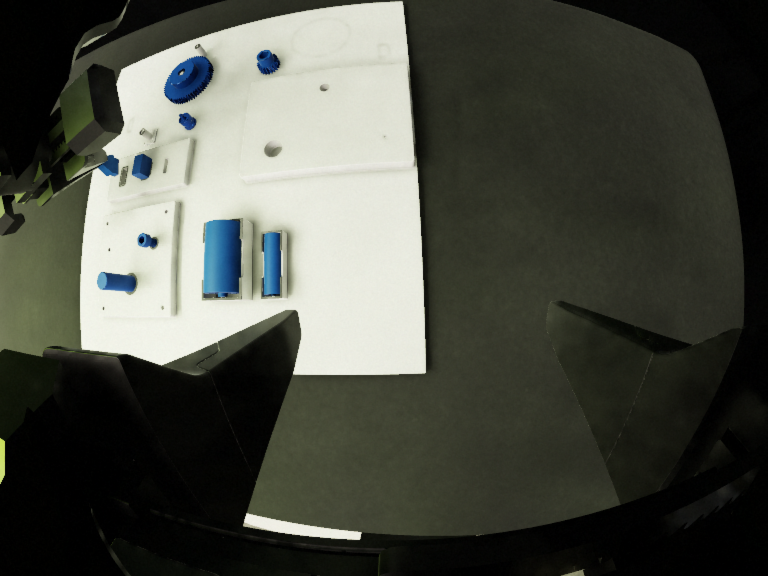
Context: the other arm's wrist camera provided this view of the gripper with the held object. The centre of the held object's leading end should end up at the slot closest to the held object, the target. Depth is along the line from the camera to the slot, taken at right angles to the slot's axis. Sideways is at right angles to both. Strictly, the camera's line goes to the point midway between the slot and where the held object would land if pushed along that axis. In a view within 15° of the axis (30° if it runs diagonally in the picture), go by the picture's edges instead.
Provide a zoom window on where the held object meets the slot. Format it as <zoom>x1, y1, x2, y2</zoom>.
<zoom>70, 120, 170, 220</zoom>
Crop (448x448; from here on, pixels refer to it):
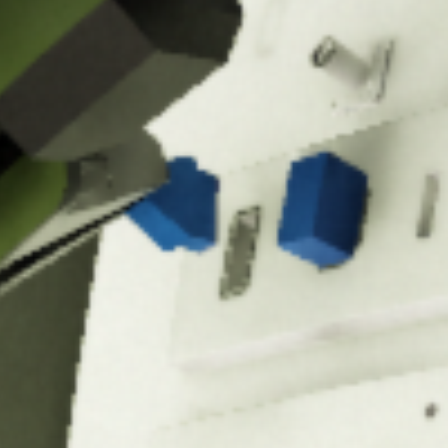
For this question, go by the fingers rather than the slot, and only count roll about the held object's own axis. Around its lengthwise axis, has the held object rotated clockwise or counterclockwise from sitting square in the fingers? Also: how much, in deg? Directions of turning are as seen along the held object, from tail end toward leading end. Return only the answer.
Clockwise, 7°
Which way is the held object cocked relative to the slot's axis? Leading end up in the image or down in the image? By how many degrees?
Up, 4°
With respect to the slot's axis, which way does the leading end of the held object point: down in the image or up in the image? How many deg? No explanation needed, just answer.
Up, 4°
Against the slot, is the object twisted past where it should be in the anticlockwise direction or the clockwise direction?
anticlockwise
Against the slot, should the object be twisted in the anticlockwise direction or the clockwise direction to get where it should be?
clockwise
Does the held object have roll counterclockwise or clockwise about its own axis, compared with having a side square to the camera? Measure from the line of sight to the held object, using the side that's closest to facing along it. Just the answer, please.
Counterclockwise
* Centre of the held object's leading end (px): x=209, y=215
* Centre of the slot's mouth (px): x=239, y=252
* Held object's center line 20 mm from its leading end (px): x=152, y=193
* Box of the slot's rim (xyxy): [223, 212, 256, 292]
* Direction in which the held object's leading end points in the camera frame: [0.07, -0.02, 1.00]
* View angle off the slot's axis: 52°
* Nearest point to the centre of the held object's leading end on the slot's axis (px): x=201, y=234
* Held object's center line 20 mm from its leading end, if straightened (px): x=153, y=187
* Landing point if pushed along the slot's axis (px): x=247, y=234
